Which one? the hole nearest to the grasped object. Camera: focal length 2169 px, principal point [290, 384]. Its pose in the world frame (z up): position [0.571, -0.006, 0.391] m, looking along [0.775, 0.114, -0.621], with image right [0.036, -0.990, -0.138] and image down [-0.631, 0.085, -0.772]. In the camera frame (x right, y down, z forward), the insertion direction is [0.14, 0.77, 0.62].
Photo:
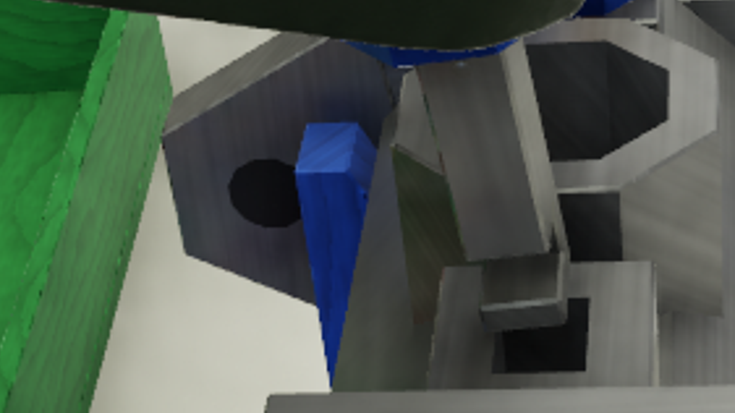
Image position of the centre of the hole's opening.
[541, 335]
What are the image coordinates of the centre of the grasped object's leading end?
[528, 294]
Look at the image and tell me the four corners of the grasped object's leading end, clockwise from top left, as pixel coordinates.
[491, 263], [570, 254], [566, 327], [484, 335]
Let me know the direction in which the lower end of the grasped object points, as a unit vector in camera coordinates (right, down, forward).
[0.25, 0.72, 0.65]
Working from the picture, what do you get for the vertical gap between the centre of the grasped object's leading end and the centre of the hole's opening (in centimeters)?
0.13
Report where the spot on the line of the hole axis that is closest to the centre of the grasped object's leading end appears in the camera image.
[540, 320]
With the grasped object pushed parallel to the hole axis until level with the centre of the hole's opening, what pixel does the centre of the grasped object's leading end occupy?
[529, 309]
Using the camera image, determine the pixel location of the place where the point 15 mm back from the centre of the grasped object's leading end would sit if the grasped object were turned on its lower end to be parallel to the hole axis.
[513, 121]
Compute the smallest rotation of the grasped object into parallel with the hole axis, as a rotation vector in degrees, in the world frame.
[6, 3, 0]
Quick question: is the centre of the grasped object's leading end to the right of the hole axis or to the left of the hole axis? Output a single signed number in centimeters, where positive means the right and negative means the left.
-0.07
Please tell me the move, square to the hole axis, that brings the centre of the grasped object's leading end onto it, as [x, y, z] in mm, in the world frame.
[-3.2, -0.7, 0.0]
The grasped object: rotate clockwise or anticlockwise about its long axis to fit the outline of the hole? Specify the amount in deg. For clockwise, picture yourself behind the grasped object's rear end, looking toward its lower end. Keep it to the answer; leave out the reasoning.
0°
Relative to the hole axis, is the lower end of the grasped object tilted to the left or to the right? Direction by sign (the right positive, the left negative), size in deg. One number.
6
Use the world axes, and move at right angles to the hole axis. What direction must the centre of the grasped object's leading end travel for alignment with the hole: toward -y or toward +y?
-y
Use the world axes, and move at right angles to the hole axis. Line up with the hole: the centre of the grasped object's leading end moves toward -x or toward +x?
-x
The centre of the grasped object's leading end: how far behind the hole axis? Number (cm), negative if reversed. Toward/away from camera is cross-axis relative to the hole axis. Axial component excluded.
0.32
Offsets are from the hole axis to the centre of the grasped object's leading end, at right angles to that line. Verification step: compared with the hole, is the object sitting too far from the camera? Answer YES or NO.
YES
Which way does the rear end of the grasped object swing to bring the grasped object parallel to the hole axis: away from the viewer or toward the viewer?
Away
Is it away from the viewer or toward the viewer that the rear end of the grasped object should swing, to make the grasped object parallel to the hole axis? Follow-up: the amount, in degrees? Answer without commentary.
3° away
